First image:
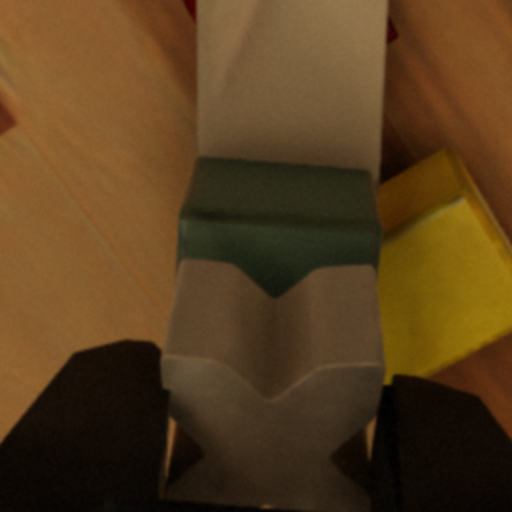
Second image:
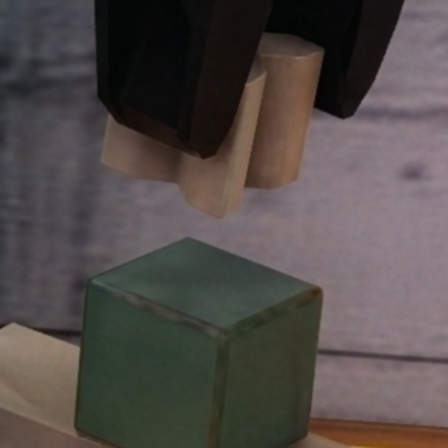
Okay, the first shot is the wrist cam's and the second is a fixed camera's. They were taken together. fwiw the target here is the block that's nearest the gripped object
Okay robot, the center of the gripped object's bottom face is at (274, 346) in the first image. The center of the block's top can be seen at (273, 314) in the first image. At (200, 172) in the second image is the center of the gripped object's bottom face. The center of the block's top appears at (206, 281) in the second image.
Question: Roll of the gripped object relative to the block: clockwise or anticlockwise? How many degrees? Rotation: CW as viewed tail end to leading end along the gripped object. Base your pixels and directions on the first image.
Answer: anticlockwise, 3 degrees
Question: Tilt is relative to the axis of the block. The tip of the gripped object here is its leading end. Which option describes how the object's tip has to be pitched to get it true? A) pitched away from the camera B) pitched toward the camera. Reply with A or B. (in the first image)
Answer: A
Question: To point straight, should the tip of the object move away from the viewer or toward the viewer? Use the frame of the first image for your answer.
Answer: away
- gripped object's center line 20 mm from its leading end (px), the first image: (270, 433)
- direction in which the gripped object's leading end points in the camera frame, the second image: [-0.20, 0.88, 0.44]
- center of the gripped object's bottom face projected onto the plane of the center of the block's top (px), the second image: (189, 274)
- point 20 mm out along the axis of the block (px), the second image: (217, 171)
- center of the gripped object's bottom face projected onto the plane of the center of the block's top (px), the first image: (275, 292)
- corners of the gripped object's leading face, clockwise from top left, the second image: (97, 163), (182, 125), (301, 180), (219, 220)
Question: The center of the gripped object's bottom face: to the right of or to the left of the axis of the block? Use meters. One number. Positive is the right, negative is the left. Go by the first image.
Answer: 0.000
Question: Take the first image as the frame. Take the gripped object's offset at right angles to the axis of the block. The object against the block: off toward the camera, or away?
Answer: toward the camera
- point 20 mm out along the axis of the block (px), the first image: (271, 375)
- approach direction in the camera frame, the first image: [0.03, -0.35, 0.94]
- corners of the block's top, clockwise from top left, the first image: (178, 208), (385, 224), (362, 415), (167, 400)
